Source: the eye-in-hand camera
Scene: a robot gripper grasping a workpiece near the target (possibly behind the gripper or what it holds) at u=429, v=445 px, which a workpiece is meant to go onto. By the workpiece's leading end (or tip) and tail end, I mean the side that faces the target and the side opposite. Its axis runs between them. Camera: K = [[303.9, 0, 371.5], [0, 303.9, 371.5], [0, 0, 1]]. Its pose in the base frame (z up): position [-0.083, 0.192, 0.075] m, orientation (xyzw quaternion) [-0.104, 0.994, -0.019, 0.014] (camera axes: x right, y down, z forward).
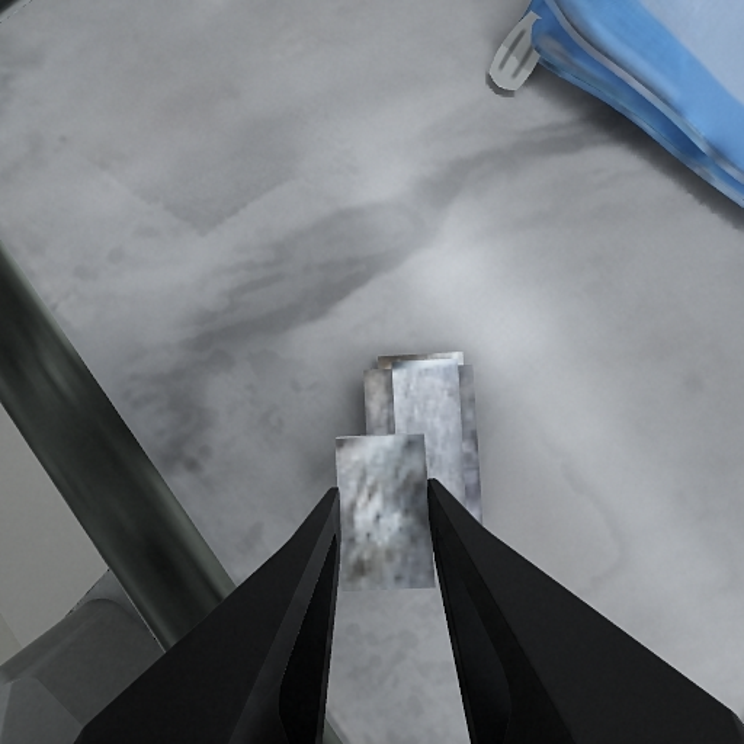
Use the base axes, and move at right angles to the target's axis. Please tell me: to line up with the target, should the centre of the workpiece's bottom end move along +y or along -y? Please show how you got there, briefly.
Move right ≈ 24.5 mm, along [-0.87, -0.50, 0.00]
Move to the far side ≈ -11.6 mm, along [-0.50, 0.87, 0.00]
y: 24.5 × -0.5 + -11.6 × 0.87 = -22.3 mm
Answer: -y
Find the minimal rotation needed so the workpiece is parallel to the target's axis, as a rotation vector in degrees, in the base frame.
[-3, -1, 0]
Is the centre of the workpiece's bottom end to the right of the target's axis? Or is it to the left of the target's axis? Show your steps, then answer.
Leading end at (383, 506), target at (429, 445)
Gap along the axis ≈ 18.1 mm
Pushed straight on, it lands at (383, 489)
Its miss has a component of 57.2 px left
Scale that way ≈ 2.33 px/mm
Offset = 57.2 / 2.33 = 24.5 mm
Answer: Left
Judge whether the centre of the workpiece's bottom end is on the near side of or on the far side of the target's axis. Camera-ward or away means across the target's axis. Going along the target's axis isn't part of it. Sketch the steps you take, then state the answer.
Leading end at (383, 506), target at (429, 445)
Gap along the axis ≈ 18.1 mm
Pushed straight on, it lands at (383, 489)
Its miss has a component of 27.4 px to the far side
Scale that way ≈ 2.37 px/mm
Offset = 27.4 / 2.37 = 11.6 mm
Answer: Far side
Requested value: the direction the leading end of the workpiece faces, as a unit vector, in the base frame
[-0.02, 0.05, -1.00]
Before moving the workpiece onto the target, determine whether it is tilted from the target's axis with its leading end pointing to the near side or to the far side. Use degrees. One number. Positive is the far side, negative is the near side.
3
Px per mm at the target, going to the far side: 2.4
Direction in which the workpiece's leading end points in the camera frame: [0.03, 0.09, 1.00]
